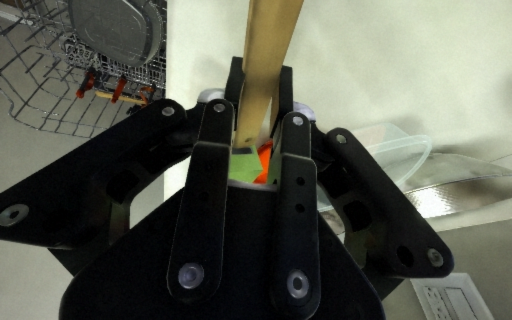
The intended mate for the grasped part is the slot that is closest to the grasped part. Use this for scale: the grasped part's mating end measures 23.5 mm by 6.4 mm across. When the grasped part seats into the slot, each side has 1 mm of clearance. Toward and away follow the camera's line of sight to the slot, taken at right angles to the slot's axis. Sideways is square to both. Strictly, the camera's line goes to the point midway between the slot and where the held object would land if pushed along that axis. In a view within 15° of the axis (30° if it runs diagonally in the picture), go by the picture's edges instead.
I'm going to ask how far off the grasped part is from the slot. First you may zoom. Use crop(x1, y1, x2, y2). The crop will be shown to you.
crop(200, 60, 310, 170)
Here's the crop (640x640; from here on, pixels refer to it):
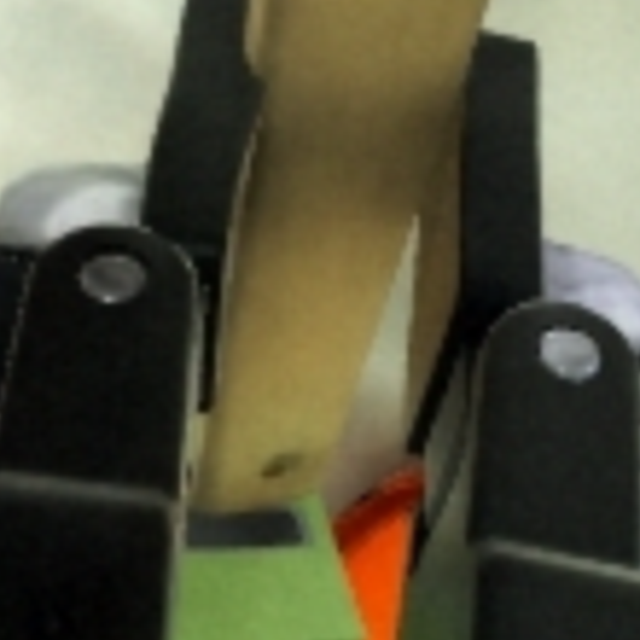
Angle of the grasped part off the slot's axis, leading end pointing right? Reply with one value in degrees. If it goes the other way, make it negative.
7.0
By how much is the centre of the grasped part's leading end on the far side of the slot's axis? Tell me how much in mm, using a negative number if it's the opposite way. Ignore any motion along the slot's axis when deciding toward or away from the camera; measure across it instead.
1
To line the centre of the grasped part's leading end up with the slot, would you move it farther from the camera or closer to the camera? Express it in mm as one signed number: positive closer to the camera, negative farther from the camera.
1
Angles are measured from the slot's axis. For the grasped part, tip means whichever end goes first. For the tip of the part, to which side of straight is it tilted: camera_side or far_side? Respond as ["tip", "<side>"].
["tip", "far_side"]
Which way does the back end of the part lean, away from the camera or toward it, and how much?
Toward the camera, 18.7 degrees.
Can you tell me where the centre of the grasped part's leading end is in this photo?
(253, 494)
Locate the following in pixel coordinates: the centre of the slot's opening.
(237, 528)
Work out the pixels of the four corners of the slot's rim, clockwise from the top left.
(167, 510), (292, 508), (304, 545), (177, 549)
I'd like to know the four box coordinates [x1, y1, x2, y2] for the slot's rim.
[167, 508, 304, 549]
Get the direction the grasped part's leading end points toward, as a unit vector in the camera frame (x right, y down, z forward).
[-0.16, 0.32, 0.93]
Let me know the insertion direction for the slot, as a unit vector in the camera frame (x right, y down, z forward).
[-0.39, 0.51, 0.77]
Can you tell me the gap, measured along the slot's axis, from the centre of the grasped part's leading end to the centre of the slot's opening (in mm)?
10
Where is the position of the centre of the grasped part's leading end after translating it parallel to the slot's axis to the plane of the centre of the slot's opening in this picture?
(236, 524)
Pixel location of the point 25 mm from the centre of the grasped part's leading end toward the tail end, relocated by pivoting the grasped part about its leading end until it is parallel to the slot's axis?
(306, 404)
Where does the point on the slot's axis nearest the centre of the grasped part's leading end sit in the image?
(254, 498)
